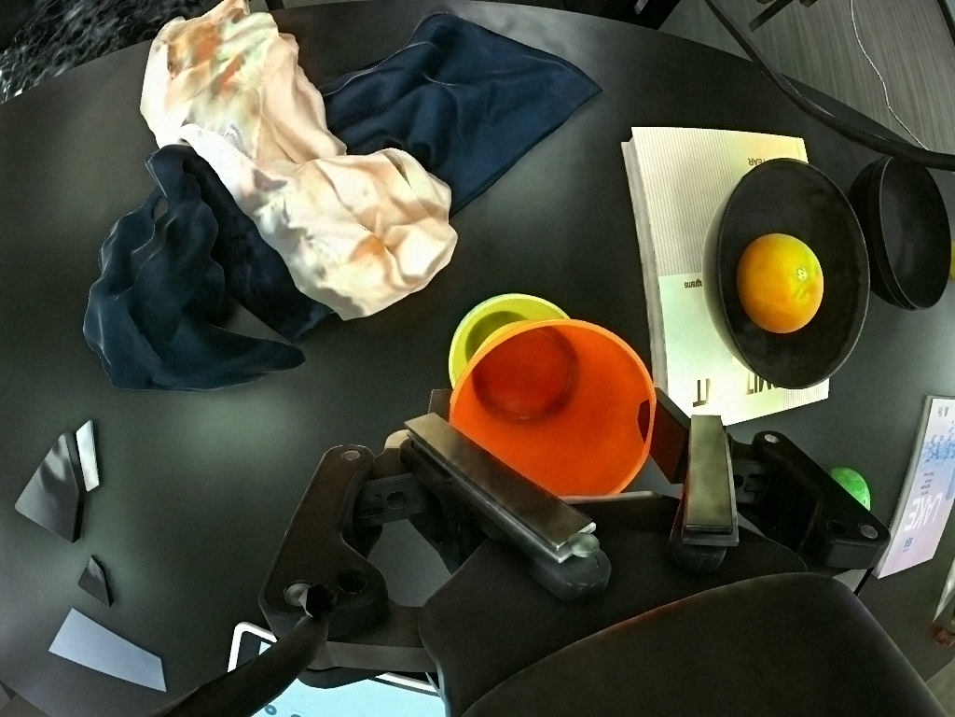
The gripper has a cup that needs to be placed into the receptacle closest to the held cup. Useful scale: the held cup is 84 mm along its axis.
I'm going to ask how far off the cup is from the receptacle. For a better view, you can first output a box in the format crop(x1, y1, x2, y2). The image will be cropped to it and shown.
crop(380, 260, 620, 500)
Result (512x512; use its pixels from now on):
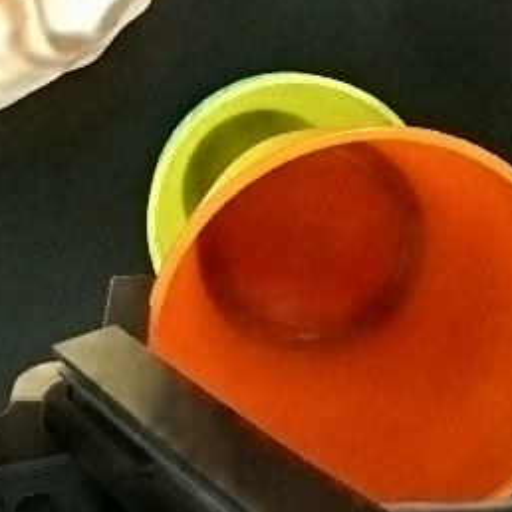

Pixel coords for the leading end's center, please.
(310, 240)

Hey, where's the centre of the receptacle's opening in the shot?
(296, 224)

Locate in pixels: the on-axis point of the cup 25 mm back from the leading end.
(324, 267)

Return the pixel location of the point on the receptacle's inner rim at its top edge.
(297, 81)

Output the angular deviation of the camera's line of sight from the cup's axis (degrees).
15.7

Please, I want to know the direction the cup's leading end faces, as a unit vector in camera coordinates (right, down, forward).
[-0.03, -0.20, 0.98]

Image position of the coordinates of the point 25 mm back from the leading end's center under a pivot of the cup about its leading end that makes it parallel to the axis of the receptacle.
(327, 257)

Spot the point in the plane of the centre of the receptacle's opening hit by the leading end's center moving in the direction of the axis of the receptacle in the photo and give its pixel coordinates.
(304, 235)

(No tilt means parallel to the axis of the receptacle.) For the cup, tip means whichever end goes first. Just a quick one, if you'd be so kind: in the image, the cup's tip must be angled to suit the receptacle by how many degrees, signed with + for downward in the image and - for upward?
+4.8°

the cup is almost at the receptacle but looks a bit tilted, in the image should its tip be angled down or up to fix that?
its tip should be angled down.

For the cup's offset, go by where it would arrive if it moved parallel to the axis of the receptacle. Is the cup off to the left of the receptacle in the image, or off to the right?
It's off to the right.

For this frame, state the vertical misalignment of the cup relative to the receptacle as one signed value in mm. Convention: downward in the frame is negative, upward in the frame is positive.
-2.9 mm

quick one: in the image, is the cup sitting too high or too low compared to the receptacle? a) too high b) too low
b
